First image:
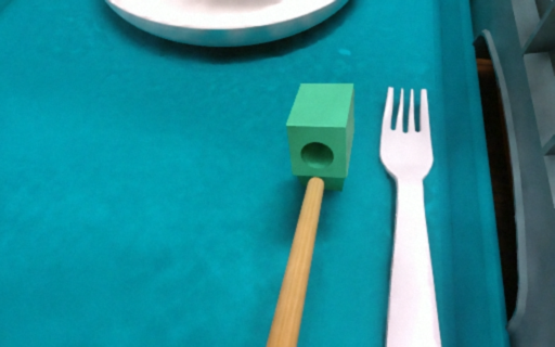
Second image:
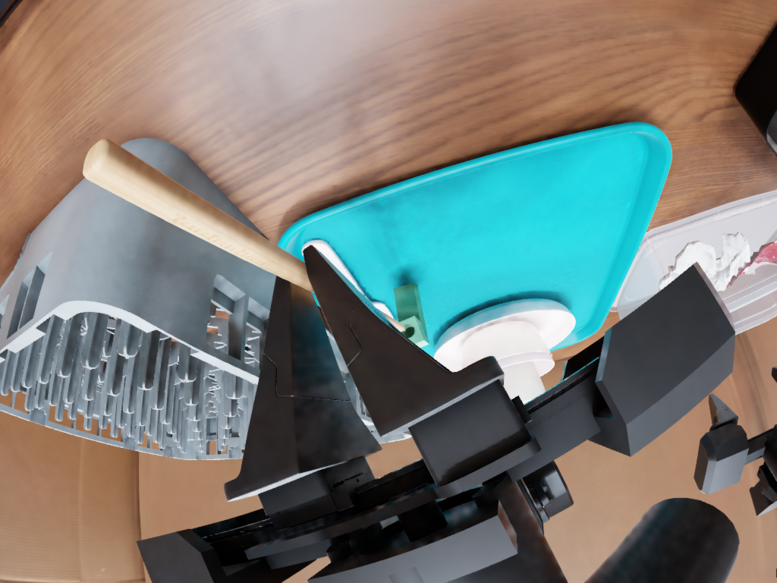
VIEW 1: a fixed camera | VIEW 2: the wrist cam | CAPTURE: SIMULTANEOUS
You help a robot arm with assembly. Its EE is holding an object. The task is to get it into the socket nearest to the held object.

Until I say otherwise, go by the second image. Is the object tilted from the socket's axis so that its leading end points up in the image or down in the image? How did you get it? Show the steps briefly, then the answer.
Leading end at [402, 328]
50 mm back along its center line: [384, 318]
If it were straight, that would be at [385, 316]
The difference has a component of 2.9 px down in the image
At about 1.62 px/mm, that's 2.9 / 1.62 = 1.8 mm
Its back end leans asin(1.8 / 50) = 2° that way, so its leading end points up in the image
=> up

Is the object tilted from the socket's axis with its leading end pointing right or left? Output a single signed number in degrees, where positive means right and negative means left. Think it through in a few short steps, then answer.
Leading end at [402, 328]
50 mm back along its center line: [384, 318]
If it were straight, that would be at [385, 316]
The difference has a component of 0.5 px left
At about 1.6 px/mm, that's 0.5 / 1.6 = 0.3 mm
Its back end leans asin(0.3 / 50) = 0° that way
=> 0

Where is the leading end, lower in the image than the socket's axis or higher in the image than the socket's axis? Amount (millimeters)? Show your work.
Leading end at [402, 328], socket at [407, 330]
Gap along the axis ≈ 11.9 mm
Pushed straight in, it lands at [405, 330]
Its miss has a component of 0.5 px up in the image
Scale that way ≈ 1.29 px/mm
Offset = 0.5 / 1.29 = 0.4 mm
=> higher, 0.4 mm
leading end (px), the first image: [316, 182]
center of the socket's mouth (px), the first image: [317, 155]
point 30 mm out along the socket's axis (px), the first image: [300, 221]
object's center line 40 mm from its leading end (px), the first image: [293, 288]
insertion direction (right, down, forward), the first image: [0.22, -0.64, 0.74]
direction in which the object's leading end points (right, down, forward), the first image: [0.20, -0.62, 0.76]
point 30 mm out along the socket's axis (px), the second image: [399, 324]
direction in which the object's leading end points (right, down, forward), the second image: [0.25, 0.21, 0.95]
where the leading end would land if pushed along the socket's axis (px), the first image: [322, 158]

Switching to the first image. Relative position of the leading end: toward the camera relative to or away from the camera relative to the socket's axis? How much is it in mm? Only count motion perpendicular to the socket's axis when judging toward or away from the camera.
away, 0.6 mm

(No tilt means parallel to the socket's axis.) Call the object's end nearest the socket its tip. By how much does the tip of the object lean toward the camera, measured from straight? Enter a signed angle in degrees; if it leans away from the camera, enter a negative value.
-2°
